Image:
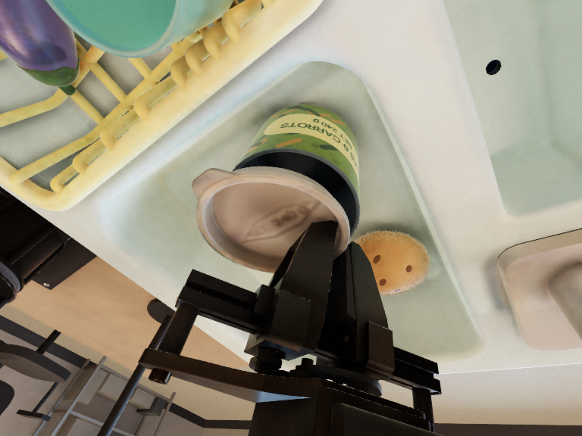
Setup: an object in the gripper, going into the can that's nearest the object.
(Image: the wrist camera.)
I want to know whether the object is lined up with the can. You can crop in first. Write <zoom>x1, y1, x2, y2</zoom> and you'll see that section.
<zoom>120, 80, 400, 360</zoom>
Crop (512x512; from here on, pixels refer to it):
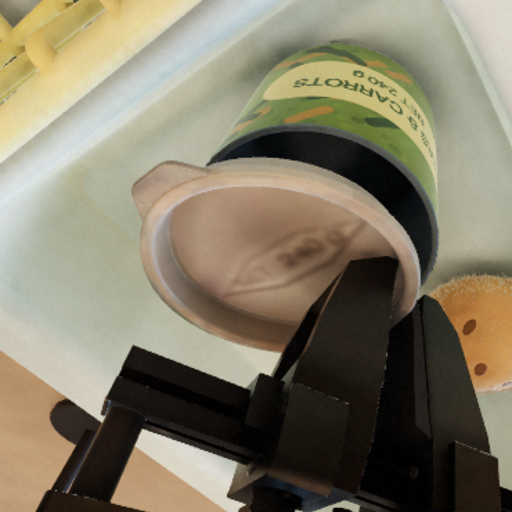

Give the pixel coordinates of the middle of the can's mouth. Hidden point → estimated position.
(310, 240)

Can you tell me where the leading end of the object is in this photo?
(283, 252)

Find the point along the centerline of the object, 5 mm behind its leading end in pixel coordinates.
(280, 268)

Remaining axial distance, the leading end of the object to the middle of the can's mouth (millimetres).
6.7 mm

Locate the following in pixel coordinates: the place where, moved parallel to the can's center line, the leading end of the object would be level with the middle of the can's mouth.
(289, 235)

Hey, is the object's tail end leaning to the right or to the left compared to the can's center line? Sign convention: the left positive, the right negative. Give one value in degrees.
-6

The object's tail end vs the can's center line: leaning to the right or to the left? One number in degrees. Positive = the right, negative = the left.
6

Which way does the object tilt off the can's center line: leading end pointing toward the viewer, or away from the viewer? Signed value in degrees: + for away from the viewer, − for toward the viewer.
-8

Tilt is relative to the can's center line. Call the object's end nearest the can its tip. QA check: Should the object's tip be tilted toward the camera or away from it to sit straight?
The tip should be tilted 8° away from the camera.

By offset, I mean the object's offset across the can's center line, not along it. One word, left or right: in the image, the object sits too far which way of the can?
left

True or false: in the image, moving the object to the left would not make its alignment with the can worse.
False
